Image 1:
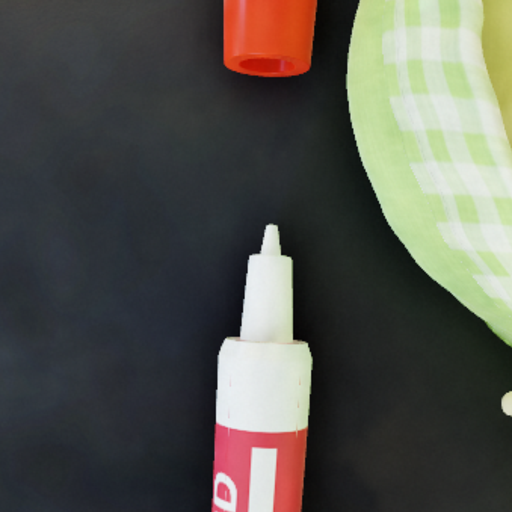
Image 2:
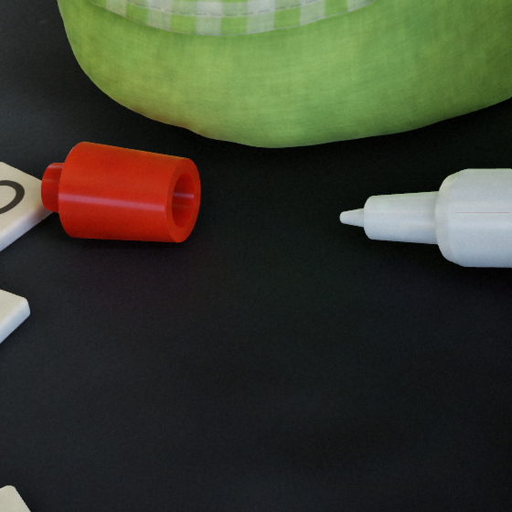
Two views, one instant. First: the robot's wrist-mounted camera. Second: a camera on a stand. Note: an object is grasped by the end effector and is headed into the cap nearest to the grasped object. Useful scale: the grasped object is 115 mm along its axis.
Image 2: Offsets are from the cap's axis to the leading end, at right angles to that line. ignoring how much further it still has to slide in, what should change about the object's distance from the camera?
make it closer

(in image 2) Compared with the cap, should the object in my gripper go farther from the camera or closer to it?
It should go closer to the camera.

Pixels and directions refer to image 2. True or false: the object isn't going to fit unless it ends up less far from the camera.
True

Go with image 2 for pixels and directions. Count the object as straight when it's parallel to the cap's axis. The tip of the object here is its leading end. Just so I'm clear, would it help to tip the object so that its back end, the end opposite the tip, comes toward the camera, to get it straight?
No

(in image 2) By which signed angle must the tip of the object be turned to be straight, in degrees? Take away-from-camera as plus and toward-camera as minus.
-4.3°

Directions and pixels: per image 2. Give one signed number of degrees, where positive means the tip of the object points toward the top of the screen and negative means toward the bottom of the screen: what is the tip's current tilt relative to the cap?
-5.2
